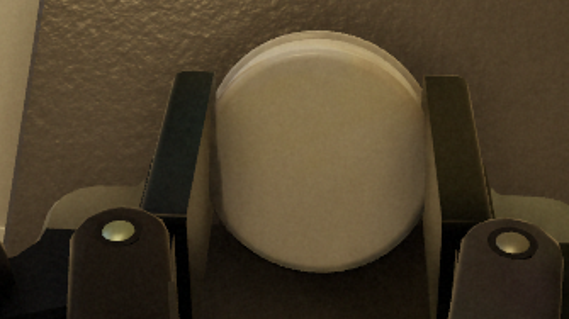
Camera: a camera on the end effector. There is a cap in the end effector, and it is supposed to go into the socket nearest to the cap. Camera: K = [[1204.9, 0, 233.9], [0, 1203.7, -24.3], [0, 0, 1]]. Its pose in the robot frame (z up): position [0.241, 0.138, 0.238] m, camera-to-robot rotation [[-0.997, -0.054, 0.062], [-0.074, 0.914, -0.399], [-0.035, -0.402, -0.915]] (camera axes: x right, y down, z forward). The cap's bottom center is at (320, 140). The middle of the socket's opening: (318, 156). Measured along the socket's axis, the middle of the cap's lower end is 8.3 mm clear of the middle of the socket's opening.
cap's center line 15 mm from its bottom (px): (319, 155)
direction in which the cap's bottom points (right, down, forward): [0.09, -0.02, 1.00]
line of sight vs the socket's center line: 15°
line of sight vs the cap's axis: 9°
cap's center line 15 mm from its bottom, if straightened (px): (323, 113)
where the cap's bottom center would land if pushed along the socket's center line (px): (319, 153)

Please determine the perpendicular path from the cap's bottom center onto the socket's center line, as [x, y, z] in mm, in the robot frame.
[0.1, 0.4, 0.0]

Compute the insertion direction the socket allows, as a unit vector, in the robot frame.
[0.00, 0.00, -1.00]

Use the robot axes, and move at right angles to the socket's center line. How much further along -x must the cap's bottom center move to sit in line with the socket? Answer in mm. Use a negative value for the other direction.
-0.1

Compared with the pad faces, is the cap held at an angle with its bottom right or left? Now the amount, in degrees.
0°

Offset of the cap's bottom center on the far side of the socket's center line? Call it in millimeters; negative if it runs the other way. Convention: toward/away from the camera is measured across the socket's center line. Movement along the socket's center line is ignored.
0.4

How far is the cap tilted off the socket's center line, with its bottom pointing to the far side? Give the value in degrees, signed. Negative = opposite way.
25
